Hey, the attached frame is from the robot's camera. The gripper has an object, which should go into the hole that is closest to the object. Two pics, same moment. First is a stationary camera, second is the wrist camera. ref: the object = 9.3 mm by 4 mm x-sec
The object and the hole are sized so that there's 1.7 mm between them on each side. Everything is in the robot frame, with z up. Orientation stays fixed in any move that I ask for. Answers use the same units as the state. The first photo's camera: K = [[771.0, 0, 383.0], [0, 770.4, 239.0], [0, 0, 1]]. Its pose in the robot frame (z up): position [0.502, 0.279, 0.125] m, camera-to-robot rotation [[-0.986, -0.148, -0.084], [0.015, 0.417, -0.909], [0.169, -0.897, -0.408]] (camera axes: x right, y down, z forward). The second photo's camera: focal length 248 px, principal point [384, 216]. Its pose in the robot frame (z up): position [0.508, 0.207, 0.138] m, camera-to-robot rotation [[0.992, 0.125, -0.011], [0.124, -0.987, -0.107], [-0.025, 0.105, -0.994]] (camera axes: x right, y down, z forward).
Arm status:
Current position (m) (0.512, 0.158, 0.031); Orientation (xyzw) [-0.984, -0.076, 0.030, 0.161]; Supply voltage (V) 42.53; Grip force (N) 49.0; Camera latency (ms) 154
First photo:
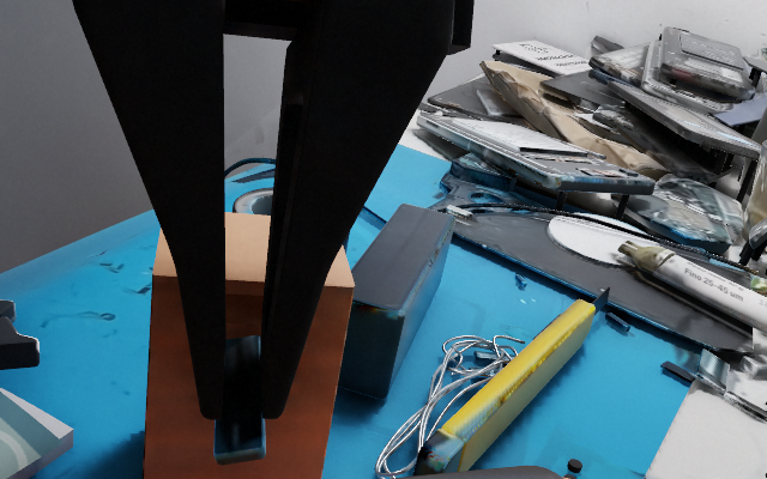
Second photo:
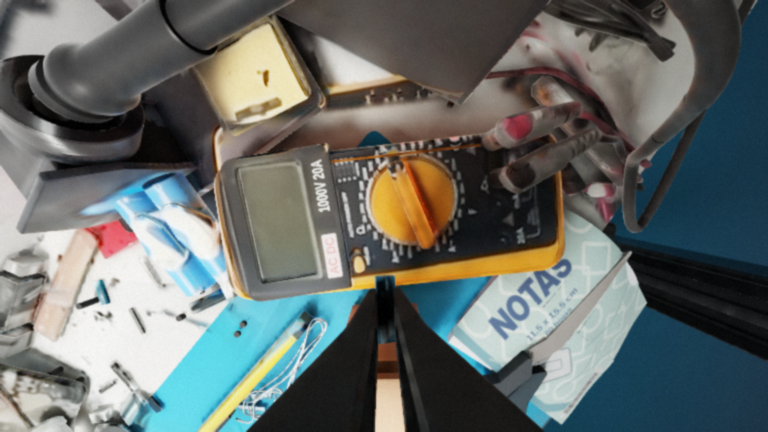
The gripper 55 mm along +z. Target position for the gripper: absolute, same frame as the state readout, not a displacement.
(0.512, 0.158, 0.086)

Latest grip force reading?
49.0 N
